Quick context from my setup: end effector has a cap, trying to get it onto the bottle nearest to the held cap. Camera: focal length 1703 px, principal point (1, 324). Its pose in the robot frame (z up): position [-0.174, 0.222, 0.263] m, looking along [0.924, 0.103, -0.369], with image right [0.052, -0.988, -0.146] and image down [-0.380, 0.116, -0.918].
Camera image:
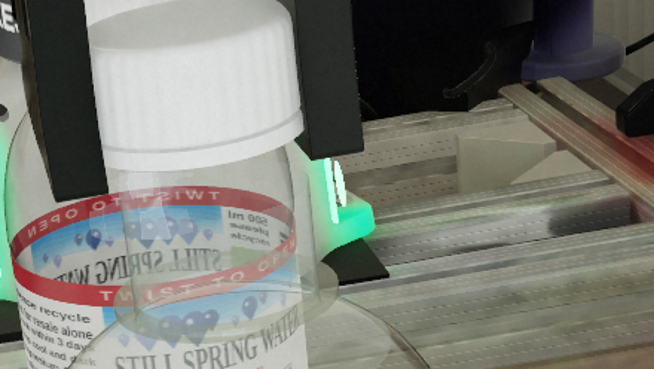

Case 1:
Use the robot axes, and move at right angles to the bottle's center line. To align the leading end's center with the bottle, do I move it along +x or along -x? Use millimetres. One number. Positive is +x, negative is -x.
0.6
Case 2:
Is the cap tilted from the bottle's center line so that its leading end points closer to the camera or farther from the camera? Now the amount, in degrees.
Farther, 0.3°
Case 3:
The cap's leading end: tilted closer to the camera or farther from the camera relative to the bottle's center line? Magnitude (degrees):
Farther, 0.3°
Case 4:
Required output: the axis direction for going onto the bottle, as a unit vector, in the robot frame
[0.00, 0.00, -1.00]
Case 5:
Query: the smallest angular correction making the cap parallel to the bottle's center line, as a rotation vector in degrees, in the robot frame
[0, 0, 0]
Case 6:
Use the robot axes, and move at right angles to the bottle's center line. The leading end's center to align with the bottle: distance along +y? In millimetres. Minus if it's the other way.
-1.8
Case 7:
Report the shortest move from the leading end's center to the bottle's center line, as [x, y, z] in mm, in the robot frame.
[0.6, -1.8, 0.0]
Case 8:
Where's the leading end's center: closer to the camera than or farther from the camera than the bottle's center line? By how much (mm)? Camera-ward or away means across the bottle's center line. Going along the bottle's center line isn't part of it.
Closer, 0.7 mm
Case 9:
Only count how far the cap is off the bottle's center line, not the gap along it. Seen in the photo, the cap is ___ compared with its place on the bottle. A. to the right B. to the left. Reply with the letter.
B
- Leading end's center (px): (194, 134)
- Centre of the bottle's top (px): (224, 287)
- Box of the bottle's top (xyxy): [113, 247, 338, 332]
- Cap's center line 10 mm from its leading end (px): (185, 58)
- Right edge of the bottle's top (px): (338, 275)
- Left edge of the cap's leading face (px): (83, 148)
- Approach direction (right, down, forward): [0.15, 0.92, 0.37]
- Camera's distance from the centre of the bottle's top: 22.7 cm
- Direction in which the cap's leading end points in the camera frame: [0.15, 0.91, 0.37]
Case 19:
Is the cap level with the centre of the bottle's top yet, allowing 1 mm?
No
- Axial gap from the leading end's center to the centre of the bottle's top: 21.5 mm
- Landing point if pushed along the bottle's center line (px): (211, 291)
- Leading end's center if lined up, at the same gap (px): (207, 131)
